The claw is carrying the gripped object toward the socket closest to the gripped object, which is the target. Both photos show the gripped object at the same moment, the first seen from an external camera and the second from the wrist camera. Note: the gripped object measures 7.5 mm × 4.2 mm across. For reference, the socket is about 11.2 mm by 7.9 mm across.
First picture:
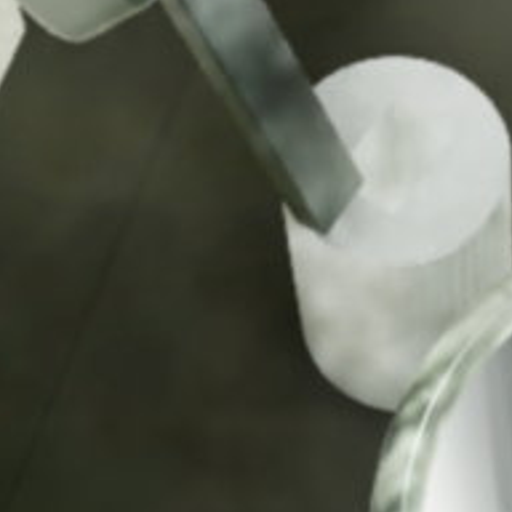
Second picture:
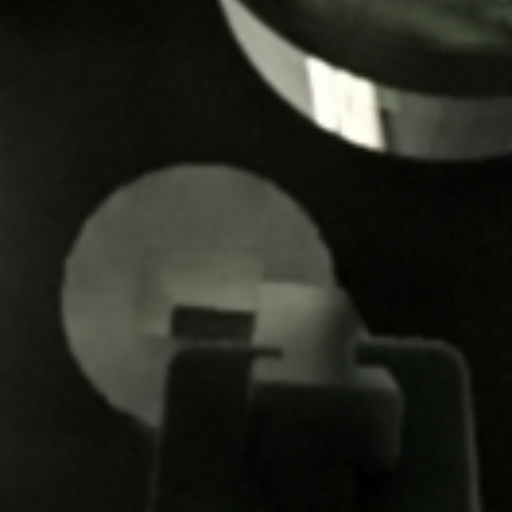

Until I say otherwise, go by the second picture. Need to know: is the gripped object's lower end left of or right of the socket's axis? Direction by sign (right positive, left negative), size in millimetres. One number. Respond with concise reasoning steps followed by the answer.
Bottom at [300, 308], socket at [197, 295]
Gap along the axis ≈ 3.6 mm
Pushed straight in, it lands at [301, 316]
Its miss has a component of 104.5 px right
Scale that way ≈ 11.25 px/mm
Offset = 104.5 / 11.25 = 9.3 mm
Final answer: 9.3

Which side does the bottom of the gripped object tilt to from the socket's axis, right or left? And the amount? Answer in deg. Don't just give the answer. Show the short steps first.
Bottom at [300, 308]
50 mm back along its center line: [319, 402]
If it were straight, that would be at [279, 141]
The difference has a component of 37.1 px right
At about 18.53 px/mm, that's 37.1 / 18.53 = 2.0 mm
Its top leans asin(2.0 / 50) = 2° that way, so its bottom points left
Final answer: 2° left

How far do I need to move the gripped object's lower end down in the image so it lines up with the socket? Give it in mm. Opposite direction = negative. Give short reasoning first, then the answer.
Bottom at [300, 308], socket at [197, 295]
Gap along the axis ≈ 3.6 mm
Pushed straight in, it lands at [301, 316]
Its miss has a component of 21.3 px down in the image
Scale that way ≈ 11.02 px/mm
Offset = 21.3 / 11.02 = 1.9 mm
Final answer: -1.9

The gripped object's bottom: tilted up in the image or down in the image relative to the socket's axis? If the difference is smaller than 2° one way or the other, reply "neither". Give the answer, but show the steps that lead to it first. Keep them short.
Bottom at [300, 308]
50 mm back along its center line: [319, 402]
If it were straight, that would be at [279, 141]
The difference has a component of 254.1 px down in the image
At about 18.06 px/mm, that's 254.1 / 18.06 = 14.1 mm
Its top leans asin(14.1 / 50) = 16° that way, so its bottom points up in the image
Final answer: up
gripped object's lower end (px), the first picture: [331, 202]
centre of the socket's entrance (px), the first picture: [393, 156]
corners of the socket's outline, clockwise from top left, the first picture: [393, 99], [454, 136], [394, 215], [332, 177]
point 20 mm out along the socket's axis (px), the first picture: [384, 58]
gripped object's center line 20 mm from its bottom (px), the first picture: [265, 91]
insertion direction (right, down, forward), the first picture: [0.07, 0.63, 0.77]
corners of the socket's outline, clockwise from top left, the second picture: [140, 246], [264, 258], [255, 345], [129, 332]
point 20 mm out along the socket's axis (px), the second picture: [174, 245]
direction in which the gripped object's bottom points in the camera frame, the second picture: [0.00, 0.08, 1.00]
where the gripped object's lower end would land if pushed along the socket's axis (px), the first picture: [333, 219]

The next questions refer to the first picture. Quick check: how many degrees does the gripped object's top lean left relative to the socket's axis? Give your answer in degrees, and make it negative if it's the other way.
15

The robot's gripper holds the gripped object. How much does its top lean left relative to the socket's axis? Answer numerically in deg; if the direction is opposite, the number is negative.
15

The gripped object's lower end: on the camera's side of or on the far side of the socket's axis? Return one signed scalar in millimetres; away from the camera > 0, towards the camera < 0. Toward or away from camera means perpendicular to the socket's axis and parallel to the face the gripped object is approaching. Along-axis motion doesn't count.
-6.5

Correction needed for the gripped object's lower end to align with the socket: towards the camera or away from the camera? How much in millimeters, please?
6.5 mm away
